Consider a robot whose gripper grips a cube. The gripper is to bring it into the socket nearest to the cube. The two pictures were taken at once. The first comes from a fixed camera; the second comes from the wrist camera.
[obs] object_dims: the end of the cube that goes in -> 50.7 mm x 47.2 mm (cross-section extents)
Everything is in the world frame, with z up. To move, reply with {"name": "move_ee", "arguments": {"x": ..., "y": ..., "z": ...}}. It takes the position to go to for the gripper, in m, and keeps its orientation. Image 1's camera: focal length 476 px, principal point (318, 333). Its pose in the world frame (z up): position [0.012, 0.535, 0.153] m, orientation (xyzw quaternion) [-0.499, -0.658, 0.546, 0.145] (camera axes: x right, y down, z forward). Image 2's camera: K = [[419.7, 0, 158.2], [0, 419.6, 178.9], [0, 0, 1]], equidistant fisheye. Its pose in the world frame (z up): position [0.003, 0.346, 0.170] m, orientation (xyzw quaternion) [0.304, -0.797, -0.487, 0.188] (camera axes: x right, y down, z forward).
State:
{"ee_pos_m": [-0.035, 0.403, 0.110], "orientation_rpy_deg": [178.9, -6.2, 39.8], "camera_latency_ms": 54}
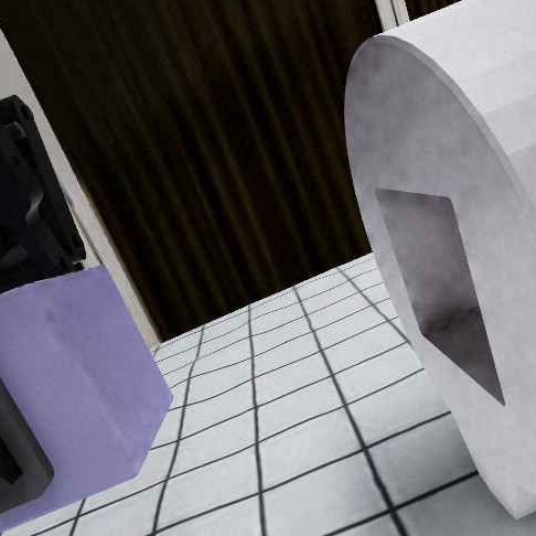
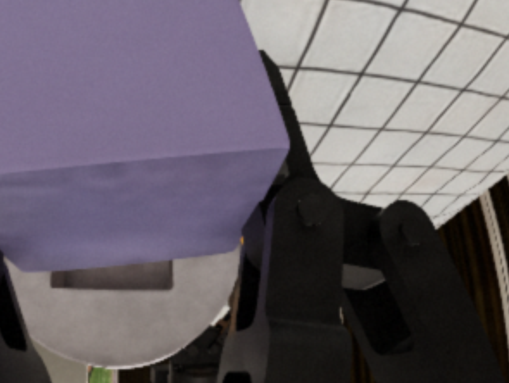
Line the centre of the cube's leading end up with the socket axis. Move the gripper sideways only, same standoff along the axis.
{"name": "move_ee", "arguments": {"x": -0.029, "y": 0.408, "z": 0.097}}

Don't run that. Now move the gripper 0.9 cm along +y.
{"name": "move_ee", "arguments": {"x": -0.035, "y": 0.412, "z": 0.110}}
